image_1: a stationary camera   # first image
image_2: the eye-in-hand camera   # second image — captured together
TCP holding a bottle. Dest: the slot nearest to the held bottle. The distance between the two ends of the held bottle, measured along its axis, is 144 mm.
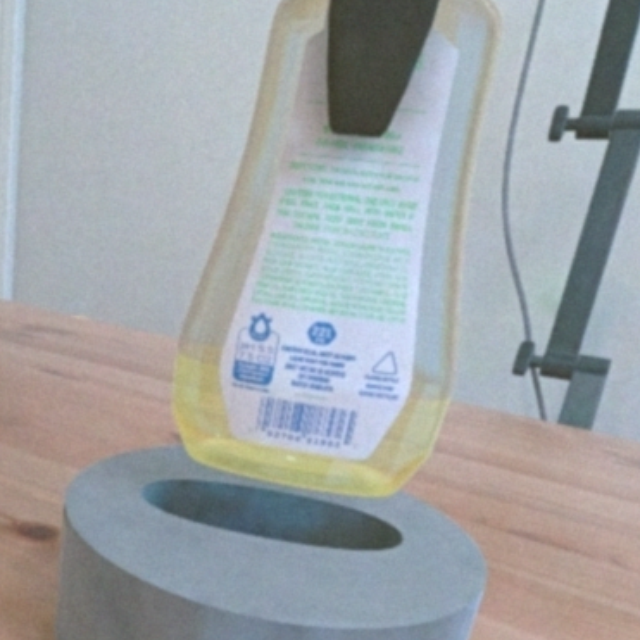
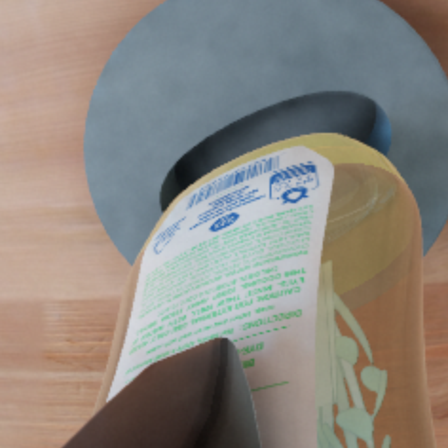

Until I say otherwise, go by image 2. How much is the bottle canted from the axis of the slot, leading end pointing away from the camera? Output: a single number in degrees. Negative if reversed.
-1

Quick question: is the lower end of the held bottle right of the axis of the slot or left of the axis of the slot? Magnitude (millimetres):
Left, 0.7 mm

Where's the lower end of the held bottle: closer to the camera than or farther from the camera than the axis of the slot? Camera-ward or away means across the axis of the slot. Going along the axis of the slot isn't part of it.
Farther

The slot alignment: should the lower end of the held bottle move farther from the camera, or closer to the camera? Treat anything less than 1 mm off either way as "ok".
Closer

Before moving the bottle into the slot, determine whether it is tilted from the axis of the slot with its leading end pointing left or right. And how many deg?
Right, 1°
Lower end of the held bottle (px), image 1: (289, 466)
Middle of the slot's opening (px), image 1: (268, 512)
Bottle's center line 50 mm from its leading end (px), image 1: (325, 296)
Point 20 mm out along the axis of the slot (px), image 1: (280, 449)
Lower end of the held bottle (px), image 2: (269, 207)
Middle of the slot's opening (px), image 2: (272, 169)
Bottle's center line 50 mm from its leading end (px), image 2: (262, 309)
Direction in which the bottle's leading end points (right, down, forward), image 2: [0.04, -0.50, 0.86]
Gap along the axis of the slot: 13.6 mm
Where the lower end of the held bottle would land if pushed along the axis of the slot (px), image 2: (269, 189)
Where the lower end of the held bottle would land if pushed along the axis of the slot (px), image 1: (281, 507)

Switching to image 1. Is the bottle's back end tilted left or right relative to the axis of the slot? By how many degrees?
Right, 1°

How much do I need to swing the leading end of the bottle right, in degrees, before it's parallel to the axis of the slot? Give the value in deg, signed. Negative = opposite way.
1
